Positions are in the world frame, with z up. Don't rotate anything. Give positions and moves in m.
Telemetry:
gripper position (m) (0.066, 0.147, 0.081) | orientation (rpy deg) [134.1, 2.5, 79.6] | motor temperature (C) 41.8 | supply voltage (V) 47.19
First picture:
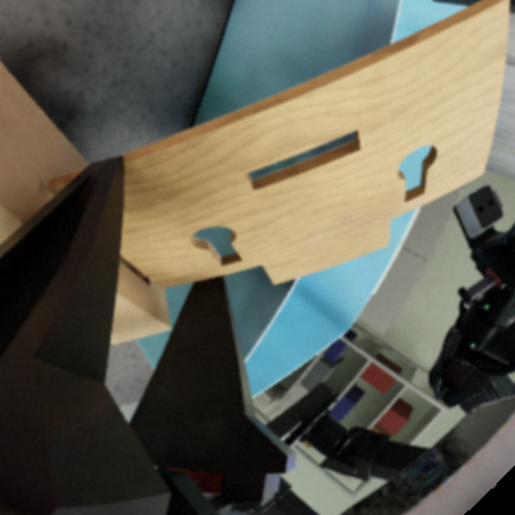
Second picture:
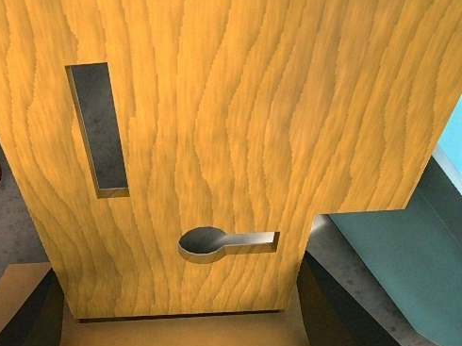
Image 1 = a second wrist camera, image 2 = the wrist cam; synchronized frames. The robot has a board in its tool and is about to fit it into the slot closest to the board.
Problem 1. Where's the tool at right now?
(0.066, 0.147, 0.081)

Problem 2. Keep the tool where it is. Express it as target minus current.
(0.000, 0.000, 0.000)

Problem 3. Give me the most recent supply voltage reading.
47.19 V
